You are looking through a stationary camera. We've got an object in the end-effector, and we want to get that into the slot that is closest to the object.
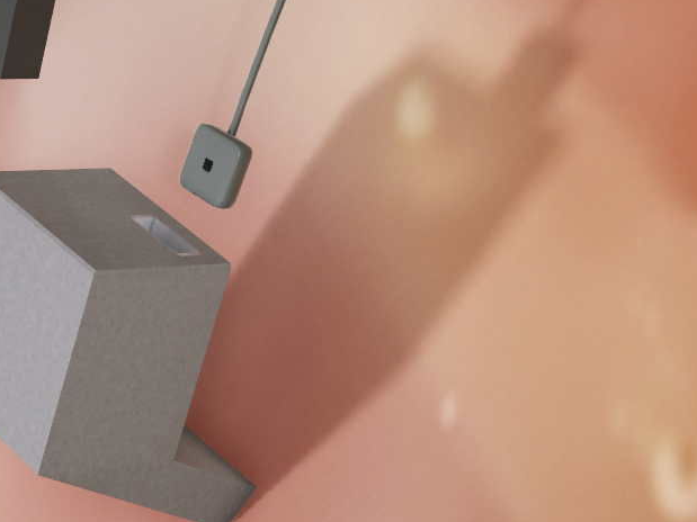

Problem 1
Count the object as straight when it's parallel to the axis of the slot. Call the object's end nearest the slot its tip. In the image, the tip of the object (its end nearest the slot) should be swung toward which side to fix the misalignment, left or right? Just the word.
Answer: right
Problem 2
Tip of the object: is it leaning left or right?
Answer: Left.
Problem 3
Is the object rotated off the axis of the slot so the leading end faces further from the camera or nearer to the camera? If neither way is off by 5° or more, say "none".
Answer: nearer
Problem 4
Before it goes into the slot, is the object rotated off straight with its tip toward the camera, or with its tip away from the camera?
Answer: It's rotated with its tip toward the camera.
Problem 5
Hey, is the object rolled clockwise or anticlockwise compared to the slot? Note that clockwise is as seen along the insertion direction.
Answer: anticlockwise
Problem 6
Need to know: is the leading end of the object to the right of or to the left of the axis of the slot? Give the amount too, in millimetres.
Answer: right, 4 mm
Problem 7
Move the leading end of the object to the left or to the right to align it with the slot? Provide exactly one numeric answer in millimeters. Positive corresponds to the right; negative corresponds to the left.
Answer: -4
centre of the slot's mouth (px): [165, 235]
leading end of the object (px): [203, 198]
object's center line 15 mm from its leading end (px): [236, 110]
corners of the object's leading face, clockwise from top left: [174, 183], [189, 185], [232, 214], [217, 212]
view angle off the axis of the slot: 68°
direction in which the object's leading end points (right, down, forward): [-0.34, 0.91, 0.23]
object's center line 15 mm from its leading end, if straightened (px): [228, 111]
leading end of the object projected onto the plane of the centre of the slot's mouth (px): [190, 244]
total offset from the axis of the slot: 4 mm
